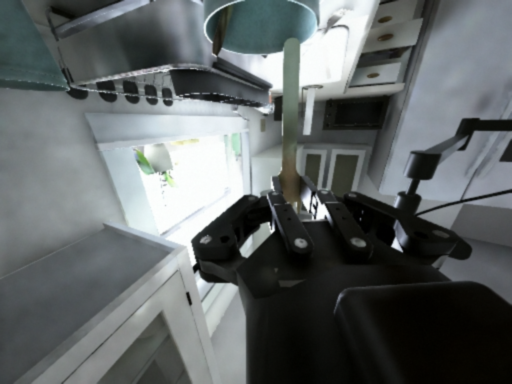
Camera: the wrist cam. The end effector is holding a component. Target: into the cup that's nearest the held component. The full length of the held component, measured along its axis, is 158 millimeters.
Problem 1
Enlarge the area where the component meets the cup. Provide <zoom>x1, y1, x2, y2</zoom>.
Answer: <zoom>140, 0, 430, 290</zoom>
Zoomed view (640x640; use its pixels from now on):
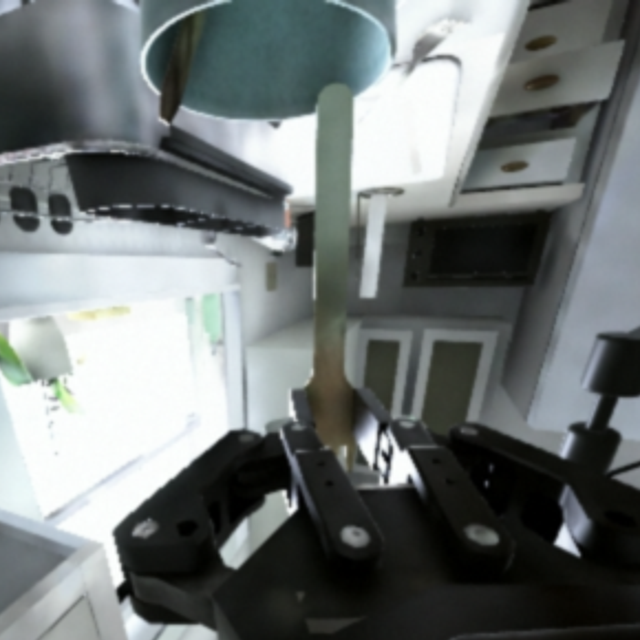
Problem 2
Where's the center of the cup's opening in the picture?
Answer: [266, 76]
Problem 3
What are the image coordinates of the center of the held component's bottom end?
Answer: [335, 85]
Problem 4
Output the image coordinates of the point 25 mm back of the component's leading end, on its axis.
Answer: [333, 162]
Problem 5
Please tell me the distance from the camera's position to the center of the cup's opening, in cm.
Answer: 18.4 cm
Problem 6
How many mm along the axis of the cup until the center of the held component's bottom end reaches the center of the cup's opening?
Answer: 1.7 mm
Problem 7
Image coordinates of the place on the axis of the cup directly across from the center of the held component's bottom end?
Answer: [266, 82]
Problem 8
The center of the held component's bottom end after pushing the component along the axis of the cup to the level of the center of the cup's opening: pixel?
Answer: [335, 79]
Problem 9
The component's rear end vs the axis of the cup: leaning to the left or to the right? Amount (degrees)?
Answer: Right, 1°
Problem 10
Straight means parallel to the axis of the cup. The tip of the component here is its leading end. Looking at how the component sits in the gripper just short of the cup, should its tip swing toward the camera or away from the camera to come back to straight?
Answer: Its tip should swing 7° toward the camera.
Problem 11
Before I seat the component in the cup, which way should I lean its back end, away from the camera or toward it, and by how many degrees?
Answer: Away from the camera, by 7 degrees.
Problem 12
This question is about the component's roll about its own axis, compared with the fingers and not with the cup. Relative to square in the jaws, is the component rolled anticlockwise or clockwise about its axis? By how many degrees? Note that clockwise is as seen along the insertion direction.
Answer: Unclear from this view: probably between 20° clockwise and 8° anticlockwise. I'd look again from closer, or from another side.
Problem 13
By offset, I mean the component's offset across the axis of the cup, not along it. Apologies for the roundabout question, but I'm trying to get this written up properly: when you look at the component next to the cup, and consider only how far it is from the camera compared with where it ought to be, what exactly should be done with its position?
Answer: Move it closer to the camera
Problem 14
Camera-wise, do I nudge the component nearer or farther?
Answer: nearer
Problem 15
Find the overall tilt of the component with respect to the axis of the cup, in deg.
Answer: 7°
